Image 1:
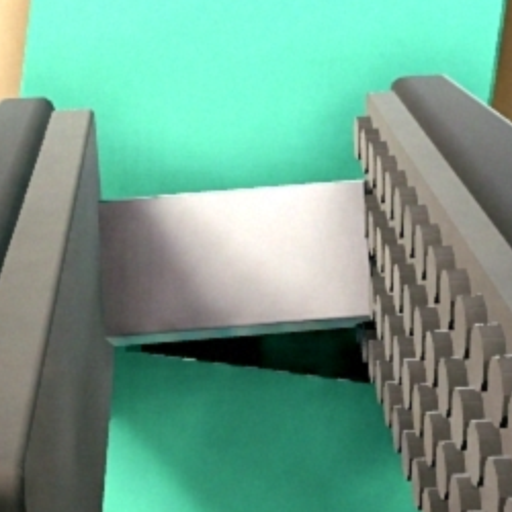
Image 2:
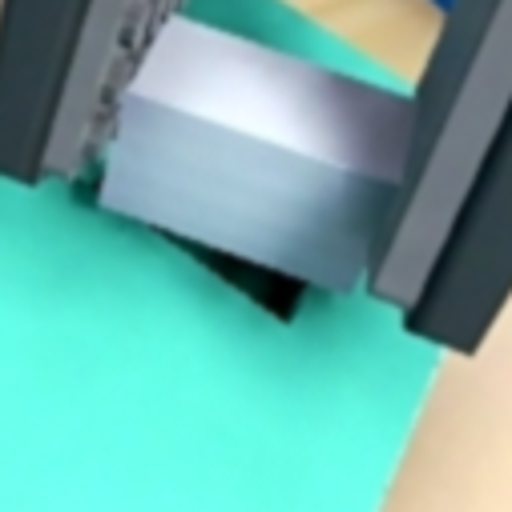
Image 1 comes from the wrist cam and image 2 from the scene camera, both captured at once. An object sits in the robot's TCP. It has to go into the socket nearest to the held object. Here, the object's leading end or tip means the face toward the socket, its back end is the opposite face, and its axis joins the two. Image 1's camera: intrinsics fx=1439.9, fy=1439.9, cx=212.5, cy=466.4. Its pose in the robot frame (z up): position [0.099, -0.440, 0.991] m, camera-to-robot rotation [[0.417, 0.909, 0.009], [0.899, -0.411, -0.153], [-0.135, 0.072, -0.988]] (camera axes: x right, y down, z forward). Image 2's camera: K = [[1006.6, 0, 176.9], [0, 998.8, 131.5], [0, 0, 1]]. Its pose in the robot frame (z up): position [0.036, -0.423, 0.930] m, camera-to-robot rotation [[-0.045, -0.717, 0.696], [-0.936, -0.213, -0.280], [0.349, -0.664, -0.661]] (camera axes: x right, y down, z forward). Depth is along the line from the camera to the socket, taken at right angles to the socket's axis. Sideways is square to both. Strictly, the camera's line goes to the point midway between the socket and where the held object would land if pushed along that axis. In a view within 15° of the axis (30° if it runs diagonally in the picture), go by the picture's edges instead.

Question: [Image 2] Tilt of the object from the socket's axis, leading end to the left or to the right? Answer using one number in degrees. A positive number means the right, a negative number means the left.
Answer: 9

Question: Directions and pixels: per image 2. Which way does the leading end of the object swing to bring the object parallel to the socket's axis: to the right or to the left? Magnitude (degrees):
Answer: 9 degrees left

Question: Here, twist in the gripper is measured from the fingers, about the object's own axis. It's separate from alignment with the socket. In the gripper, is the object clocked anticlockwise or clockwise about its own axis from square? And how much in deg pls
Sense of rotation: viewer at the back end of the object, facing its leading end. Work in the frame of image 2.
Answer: 1 degree anticlockwise

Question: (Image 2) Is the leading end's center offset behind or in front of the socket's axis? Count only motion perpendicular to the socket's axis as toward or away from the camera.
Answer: in front

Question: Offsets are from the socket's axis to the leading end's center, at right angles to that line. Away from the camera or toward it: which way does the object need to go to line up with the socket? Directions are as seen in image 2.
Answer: away

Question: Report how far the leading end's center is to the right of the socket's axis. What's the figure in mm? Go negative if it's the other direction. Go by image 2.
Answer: 2

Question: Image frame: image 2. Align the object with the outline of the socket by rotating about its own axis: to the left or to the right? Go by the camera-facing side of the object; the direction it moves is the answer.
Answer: left

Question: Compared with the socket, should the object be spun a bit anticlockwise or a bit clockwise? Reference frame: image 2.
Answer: clockwise
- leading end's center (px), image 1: (229, 274)
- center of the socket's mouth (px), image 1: (254, 303)
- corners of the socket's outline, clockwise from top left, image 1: (141, 223), (388, 253), (369, 384), (125, 351)
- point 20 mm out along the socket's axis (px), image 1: (224, 291)
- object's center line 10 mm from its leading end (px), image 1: (232, 261)
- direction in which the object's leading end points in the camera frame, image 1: [-0.02, -0.04, 1.00]
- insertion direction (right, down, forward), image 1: [0.14, -0.07, 0.99]
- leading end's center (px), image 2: (238, 205)
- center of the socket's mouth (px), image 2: (209, 210)
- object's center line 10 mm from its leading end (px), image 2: (272, 113)
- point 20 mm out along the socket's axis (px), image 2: (316, 36)
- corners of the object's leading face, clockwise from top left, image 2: (139, 124), (370, 207), (350, 297), (97, 204)
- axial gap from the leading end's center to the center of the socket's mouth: 4 mm
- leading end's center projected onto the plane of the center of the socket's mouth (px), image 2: (218, 237)
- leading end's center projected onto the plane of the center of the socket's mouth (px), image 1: (235, 277)
